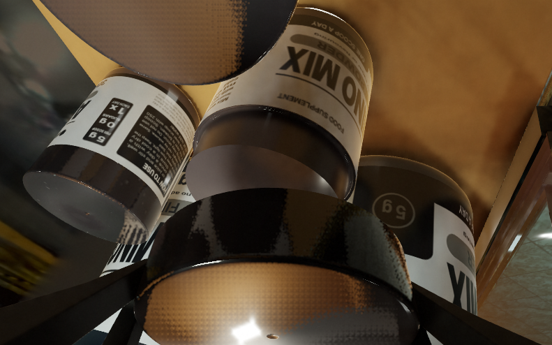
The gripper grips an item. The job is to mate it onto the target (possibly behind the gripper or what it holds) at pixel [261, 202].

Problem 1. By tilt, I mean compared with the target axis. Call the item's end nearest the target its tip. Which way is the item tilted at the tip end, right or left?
Left
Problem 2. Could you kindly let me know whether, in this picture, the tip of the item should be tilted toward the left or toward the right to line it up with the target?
The tip should be tilted toward the right.
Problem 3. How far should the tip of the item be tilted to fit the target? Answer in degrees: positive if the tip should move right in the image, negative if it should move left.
+10.2°
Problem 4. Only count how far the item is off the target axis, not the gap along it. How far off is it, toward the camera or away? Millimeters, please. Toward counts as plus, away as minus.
+30 mm
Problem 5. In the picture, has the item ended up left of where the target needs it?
No
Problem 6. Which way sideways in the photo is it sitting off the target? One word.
right
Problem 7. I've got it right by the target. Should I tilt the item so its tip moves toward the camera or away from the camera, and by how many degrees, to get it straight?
Tip toward the camera, 10.8°
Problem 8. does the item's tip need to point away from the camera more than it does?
no
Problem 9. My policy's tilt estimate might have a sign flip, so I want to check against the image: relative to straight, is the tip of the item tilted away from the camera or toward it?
The tip is tilted away from the camera.
